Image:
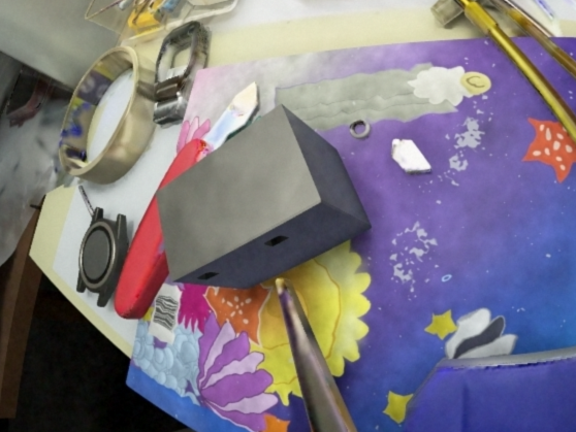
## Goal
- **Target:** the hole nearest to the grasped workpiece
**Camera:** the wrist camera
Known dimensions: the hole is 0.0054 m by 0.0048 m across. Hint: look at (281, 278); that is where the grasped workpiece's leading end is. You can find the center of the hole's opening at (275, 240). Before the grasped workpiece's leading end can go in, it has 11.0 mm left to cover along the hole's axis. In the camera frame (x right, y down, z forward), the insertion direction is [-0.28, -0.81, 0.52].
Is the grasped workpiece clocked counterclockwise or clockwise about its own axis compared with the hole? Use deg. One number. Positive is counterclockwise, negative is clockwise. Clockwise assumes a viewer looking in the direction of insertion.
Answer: 2
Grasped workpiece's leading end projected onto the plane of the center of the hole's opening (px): (267, 236)

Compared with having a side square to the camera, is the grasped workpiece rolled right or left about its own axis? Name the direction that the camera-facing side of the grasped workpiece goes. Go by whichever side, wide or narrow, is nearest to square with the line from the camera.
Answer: Left

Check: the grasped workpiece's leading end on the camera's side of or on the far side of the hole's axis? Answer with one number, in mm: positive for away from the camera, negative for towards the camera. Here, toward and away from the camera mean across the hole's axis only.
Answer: -4.7

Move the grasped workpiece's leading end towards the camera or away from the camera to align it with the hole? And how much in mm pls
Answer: 4.7 mm away

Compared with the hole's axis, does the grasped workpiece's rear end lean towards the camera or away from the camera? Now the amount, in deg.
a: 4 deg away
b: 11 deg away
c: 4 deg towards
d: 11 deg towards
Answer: d

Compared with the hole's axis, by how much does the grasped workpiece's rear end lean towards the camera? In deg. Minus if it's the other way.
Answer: 11
